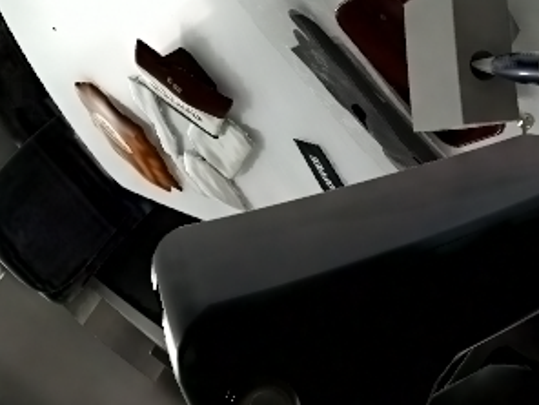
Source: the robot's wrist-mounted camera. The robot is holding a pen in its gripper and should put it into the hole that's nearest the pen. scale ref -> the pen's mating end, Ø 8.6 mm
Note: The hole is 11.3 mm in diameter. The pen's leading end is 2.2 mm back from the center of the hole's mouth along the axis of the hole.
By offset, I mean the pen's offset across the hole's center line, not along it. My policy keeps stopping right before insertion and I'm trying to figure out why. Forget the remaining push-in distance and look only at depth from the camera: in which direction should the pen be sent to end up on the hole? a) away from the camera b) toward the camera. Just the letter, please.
a
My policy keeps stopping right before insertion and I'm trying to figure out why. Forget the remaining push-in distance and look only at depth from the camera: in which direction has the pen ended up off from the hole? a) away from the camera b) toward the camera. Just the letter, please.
b
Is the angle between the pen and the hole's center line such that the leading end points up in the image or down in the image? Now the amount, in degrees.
up, 11.1°
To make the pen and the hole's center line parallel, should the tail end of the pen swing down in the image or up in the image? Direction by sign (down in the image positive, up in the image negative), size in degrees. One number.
-11.1
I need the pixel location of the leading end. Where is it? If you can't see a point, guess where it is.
(473,64)
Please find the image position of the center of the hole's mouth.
(483,65)
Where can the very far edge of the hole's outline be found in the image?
(496,61)
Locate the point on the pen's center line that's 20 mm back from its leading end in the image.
(505,66)
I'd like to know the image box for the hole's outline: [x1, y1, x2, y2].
[470, 50, 497, 81]
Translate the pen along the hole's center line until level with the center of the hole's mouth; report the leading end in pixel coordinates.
(470,65)
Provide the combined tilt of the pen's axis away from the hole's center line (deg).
11.2°
